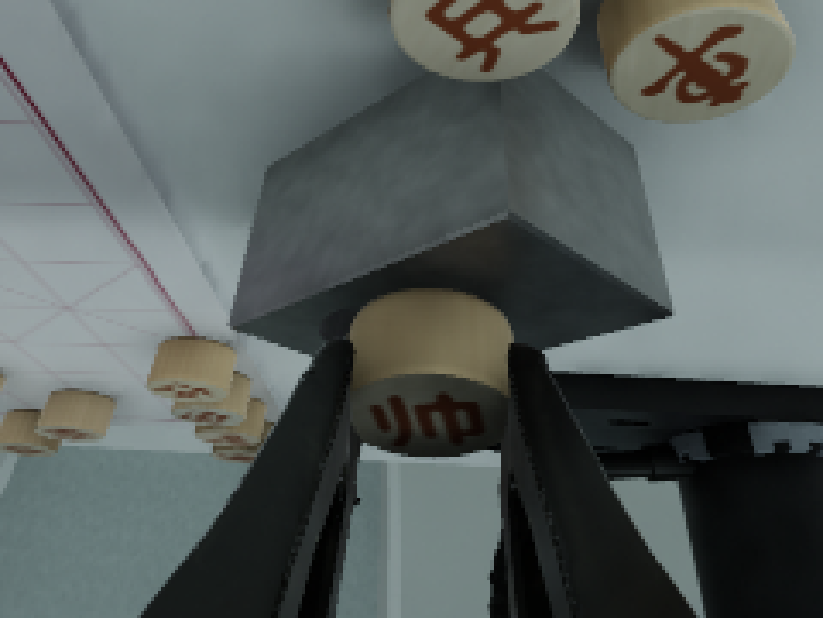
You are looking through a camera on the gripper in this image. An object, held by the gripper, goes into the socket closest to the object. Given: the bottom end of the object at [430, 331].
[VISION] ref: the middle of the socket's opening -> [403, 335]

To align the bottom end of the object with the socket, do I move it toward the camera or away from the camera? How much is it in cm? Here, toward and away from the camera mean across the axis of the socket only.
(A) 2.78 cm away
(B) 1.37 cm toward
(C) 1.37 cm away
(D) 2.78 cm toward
C

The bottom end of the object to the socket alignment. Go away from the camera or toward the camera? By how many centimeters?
away, 1.37 cm

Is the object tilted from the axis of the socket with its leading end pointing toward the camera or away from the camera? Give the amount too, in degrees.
away, 10°

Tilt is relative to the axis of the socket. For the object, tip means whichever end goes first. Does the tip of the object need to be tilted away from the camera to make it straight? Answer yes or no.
no
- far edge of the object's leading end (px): [428, 373]
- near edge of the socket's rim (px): [403, 301]
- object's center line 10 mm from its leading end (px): [429, 401]
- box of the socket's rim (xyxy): [318, 301, 487, 362]
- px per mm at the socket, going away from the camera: 2.1
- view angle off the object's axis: 61°
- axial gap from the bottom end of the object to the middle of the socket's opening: 0.40 cm
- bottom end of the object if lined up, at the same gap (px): [402, 360]
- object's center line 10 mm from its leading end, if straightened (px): [429, 406]
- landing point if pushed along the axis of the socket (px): [431, 305]
